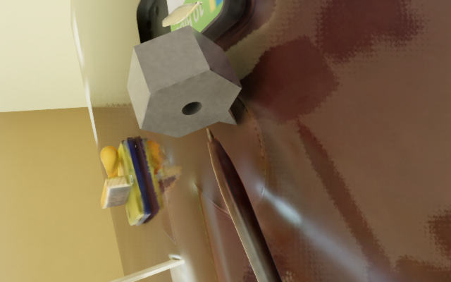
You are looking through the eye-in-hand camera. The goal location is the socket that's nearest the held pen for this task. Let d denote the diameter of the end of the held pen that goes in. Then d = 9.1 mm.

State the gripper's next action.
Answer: Move the held pen 3.3 mm left and 7.8 mm towards the camera. Then guide it straight in.
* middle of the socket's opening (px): [192, 108]
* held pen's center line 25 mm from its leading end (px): [225, 171]
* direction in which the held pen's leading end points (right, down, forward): [-0.36, -0.84, 0.40]
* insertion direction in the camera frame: [-0.37, -0.84, 0.40]
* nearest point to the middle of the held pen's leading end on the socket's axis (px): [197, 122]
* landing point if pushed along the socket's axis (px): [201, 113]
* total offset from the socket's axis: 8.5 mm
